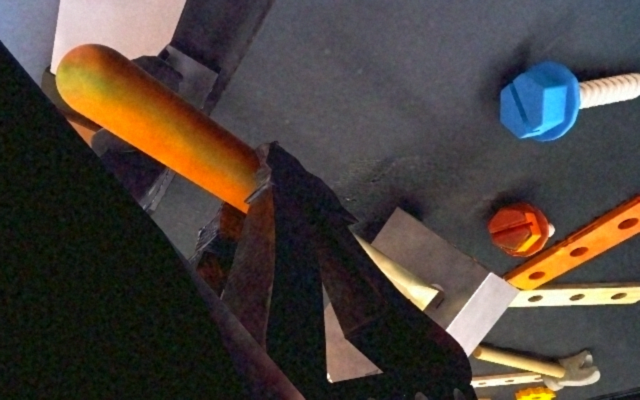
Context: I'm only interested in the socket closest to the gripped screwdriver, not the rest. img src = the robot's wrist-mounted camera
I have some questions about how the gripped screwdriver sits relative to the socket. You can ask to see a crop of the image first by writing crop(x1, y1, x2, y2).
crop(360, 230, 490, 360)
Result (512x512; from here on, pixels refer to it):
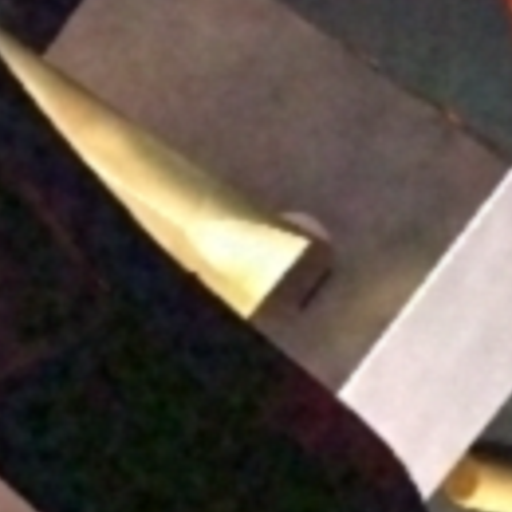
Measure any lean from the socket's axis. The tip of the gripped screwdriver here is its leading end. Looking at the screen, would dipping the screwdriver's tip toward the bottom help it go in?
No
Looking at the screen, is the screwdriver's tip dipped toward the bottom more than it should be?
Yes
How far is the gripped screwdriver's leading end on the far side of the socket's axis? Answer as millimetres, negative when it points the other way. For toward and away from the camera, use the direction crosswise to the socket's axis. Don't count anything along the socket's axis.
-7.5
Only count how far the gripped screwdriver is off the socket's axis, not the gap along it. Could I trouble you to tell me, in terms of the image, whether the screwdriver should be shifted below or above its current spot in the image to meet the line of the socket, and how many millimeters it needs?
Above, 1.0 mm
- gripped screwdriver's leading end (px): [272, 274]
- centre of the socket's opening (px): [282, 270]
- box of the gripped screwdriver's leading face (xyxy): [231, 226, 314, 323]
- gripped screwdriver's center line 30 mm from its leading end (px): [107, 166]
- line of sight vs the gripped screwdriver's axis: 41°
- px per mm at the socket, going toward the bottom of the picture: 8.0
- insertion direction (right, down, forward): [0.77, 0.44, 0.46]
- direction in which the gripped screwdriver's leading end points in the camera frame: [0.74, 0.52, 0.43]
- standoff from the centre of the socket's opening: 10.5 mm
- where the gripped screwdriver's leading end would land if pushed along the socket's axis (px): [325, 300]
